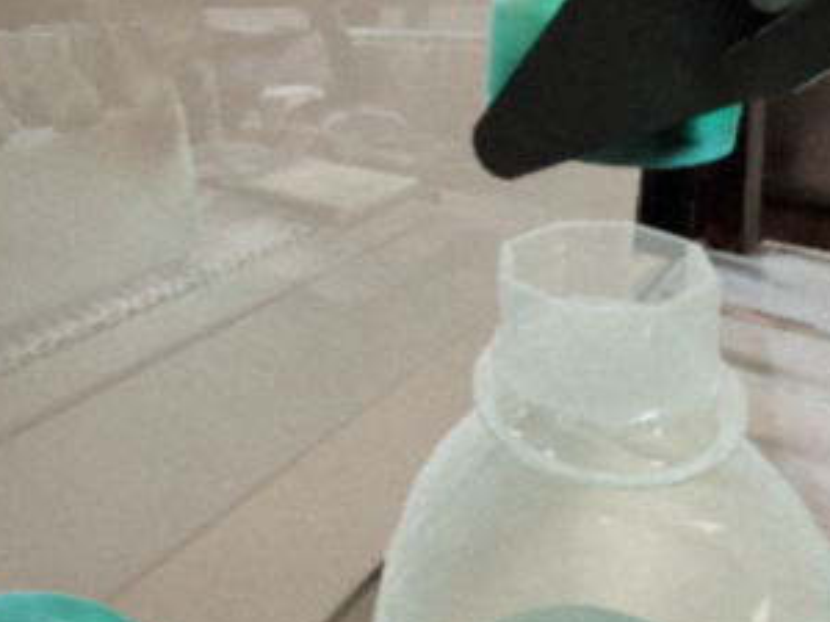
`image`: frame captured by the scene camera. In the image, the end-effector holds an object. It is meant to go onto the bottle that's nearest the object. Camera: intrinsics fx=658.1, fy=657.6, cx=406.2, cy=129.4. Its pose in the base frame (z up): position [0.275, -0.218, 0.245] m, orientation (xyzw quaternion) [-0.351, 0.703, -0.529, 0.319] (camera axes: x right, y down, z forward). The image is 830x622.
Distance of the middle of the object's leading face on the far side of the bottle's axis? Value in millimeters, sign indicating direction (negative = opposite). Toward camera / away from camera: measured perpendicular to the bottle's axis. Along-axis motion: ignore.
12
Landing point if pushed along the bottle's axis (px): [603, 220]
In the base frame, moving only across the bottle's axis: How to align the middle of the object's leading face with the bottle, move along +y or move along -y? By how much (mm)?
9 mm +y
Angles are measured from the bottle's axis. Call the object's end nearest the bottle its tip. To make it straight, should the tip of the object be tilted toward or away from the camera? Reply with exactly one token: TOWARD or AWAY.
TOWARD
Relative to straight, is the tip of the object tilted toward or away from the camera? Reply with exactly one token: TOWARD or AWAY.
AWAY
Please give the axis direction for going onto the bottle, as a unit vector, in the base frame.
[0.00, 0.00, -1.00]
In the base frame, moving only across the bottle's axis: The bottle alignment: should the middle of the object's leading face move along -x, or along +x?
-x
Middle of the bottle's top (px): [601, 259]
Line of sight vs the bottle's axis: 64.9°
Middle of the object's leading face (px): [603, 127]
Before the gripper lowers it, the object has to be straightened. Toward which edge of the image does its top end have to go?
Left
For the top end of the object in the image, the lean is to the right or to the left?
right
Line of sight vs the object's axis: 73.7°
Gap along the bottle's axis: 13 mm
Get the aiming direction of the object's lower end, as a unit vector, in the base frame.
[0.11, 0.04, -0.99]
